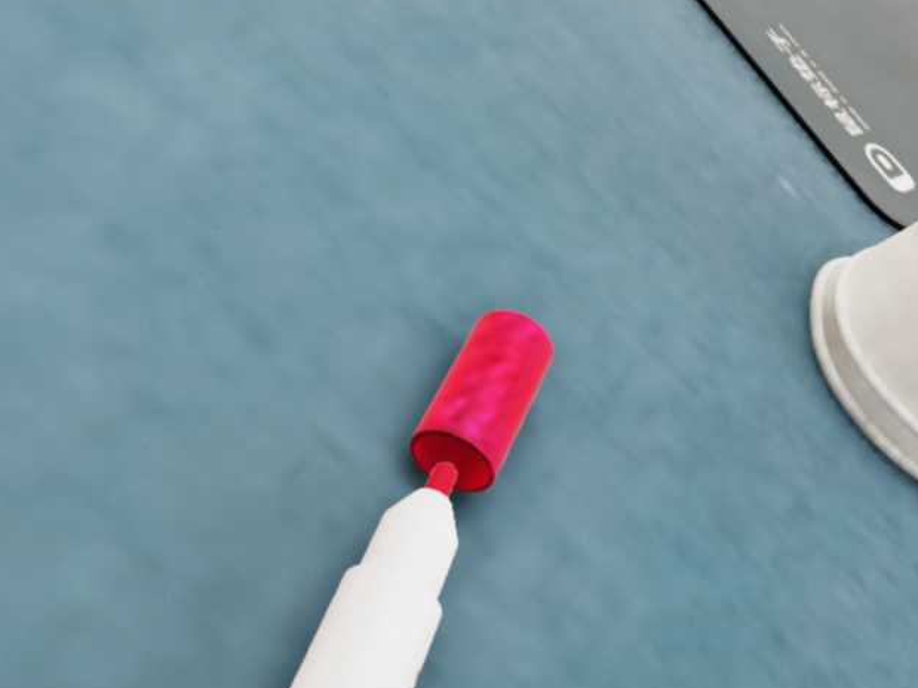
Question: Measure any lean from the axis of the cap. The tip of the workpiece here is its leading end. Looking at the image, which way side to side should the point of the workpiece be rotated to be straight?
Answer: Right

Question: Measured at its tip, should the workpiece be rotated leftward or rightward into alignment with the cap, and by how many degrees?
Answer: Rightward, 3°

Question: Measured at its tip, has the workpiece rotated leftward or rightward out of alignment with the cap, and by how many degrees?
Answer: Leftward, 3°

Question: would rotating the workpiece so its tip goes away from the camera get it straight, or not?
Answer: no

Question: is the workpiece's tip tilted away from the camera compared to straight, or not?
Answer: yes

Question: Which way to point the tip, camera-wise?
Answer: Toward the camera.

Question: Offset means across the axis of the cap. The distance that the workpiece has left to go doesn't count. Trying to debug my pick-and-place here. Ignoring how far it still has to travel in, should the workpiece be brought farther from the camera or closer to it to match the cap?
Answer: Farther

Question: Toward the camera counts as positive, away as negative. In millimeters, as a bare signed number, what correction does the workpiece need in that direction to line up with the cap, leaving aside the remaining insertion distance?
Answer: -6.4

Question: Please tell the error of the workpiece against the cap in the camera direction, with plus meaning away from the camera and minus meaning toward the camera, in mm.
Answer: -6.4 mm
